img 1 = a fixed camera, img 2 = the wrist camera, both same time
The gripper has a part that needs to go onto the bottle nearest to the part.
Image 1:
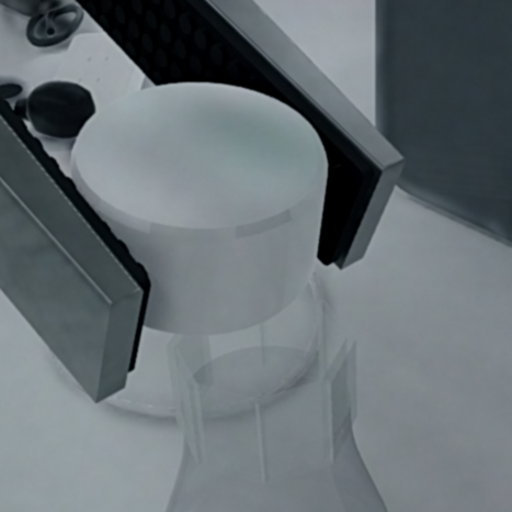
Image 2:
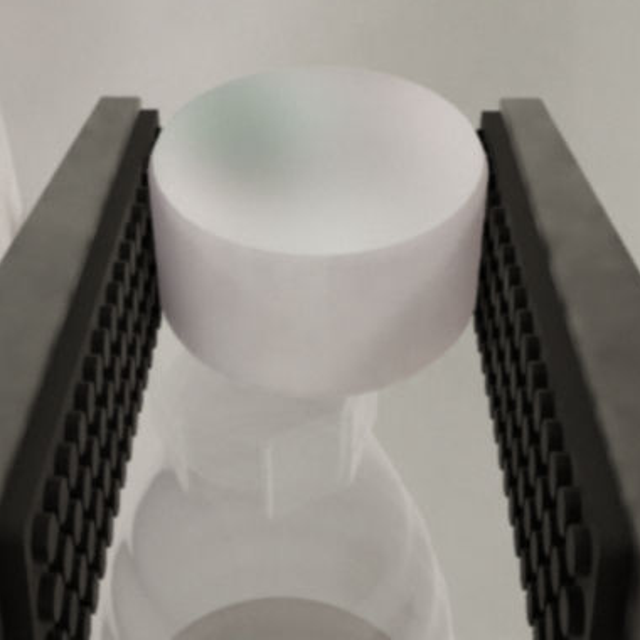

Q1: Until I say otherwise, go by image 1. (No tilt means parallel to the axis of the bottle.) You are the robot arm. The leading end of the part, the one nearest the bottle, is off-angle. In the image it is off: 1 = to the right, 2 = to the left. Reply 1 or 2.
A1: 2
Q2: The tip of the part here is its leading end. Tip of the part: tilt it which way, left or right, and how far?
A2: 7° to the right
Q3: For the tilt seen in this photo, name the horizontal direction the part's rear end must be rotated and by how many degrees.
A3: Left, 7°
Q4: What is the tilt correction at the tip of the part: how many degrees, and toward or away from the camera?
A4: 8° toward the camera
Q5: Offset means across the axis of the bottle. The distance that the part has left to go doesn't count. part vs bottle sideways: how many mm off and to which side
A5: 8.0 mm, left
